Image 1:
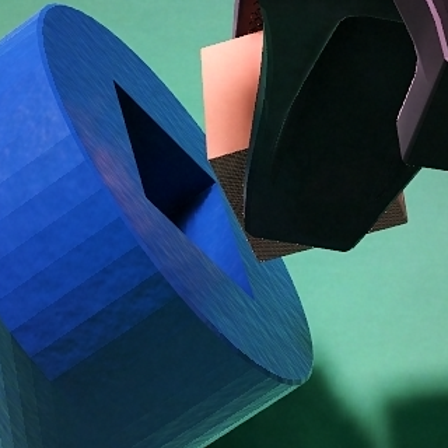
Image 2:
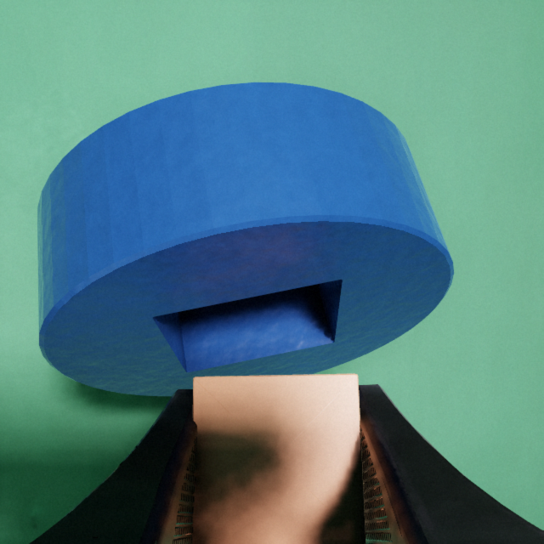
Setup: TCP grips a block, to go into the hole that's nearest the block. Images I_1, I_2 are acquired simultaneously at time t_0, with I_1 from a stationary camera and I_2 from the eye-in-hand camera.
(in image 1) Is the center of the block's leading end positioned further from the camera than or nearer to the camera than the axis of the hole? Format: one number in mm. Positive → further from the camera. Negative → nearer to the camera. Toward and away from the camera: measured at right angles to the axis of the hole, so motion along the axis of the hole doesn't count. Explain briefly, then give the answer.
Image 1: leading end at [229, 155], hole at [183, 189]
Image 2: leading end at [277, 376], hole at [255, 331]
Let g be the gap along the axis, d the offset away from image 1's camera, and s the offset downward in image 1
s ≈ -0.3 mm
In image 1 it looks 10.7 mm out along the axis: 0.97 g + 0.25 d = 10.7
In image 2 it looks 2.7 mm across the axis (right is positive): 0.79 d - 0.61 s = 2.7
Solving: g = 10.2 mm, d = 3.2 mm
Answer: 3.2
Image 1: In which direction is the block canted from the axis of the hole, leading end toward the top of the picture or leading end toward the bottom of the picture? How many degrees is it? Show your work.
Leading end at [229, 155]
10 mm back along its center line: [279, 141]
If it were straight, that would be at [271, 126]
The difference has a component of 16.8 px toward the bottom of the picture
At about 5.3 px/mm, that's 16.8 / 5.3 = 3.2 mm
Its rear end leans asin(3.2 / 10) = 19° that way, so its leading end points toward the top of the picture
Answer: up, 19°
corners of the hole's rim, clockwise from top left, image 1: [112, 78], [216, 182], [255, 301], [145, 197]
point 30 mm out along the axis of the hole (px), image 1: [312, 100]
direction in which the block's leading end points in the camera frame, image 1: [-0.94, 0.26, 0.22]
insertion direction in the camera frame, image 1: [-0.80, 0.55, 0.26]
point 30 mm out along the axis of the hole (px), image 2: [283, 475]
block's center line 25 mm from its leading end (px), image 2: [279, 503]
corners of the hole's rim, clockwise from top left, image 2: [152, 317], [342, 279], [334, 342], [186, 372]
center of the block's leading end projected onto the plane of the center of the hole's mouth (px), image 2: [268, 332]
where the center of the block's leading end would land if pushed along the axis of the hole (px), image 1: [186, 185]
